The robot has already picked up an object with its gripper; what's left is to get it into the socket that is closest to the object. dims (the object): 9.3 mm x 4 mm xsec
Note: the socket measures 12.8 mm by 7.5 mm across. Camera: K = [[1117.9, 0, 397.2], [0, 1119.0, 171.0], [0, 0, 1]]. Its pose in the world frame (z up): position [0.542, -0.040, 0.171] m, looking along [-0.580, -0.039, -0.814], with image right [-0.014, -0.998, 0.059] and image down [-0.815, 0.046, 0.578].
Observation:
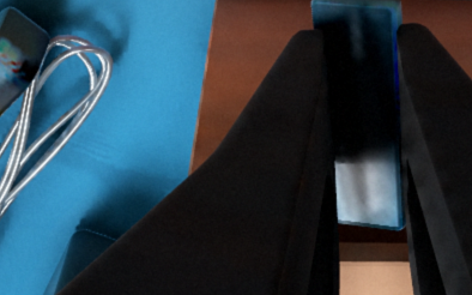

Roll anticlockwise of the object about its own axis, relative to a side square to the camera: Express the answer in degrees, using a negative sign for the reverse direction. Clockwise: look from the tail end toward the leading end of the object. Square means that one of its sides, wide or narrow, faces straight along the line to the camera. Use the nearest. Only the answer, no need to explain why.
-18
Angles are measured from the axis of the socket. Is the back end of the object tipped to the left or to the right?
left
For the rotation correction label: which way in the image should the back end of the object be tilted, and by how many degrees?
Right, 5°
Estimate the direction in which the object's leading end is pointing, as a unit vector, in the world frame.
[-1.00, -0.02, 0.02]
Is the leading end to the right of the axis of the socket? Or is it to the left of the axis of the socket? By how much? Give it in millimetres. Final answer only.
0 mm
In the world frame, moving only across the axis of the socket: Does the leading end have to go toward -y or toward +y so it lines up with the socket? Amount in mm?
-y, 1 mm
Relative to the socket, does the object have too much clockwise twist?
Yes.
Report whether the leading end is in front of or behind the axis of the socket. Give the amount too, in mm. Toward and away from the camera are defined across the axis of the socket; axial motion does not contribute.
in front, 3 mm
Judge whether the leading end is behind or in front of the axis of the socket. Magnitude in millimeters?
in front, 3 mm
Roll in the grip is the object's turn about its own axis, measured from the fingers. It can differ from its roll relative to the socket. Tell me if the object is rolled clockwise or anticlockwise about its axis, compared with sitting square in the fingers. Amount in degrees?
clockwise, 18°
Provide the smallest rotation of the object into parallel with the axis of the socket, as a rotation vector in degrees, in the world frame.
[0, -1, -5]
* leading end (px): [370, 220]
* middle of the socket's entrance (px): [373, 223]
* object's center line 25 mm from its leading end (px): [358, 30]
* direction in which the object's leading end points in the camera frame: [0.04, 0.82, 0.57]
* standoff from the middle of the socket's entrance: 3 mm
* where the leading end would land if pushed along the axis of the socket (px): [369, 239]
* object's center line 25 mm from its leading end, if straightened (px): [380, 32]
